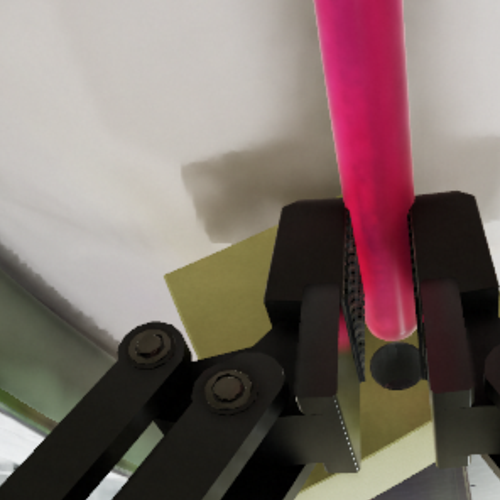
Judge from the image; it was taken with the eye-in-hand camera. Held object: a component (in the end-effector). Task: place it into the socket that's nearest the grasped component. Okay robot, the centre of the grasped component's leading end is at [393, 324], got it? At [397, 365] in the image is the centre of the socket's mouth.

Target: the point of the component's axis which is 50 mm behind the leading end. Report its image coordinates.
[363, 54]
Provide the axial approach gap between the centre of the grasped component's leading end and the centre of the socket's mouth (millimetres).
25.3 mm
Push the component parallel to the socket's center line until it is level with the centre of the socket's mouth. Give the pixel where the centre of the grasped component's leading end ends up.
[401, 383]
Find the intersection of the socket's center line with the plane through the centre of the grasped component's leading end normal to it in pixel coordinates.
[389, 303]
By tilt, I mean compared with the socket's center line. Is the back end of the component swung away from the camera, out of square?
Yes
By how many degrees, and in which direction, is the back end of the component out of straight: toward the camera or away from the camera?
5°, away from the camera
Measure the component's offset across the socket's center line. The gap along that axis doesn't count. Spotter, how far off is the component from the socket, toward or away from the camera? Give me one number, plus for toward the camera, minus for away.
+3.9 mm
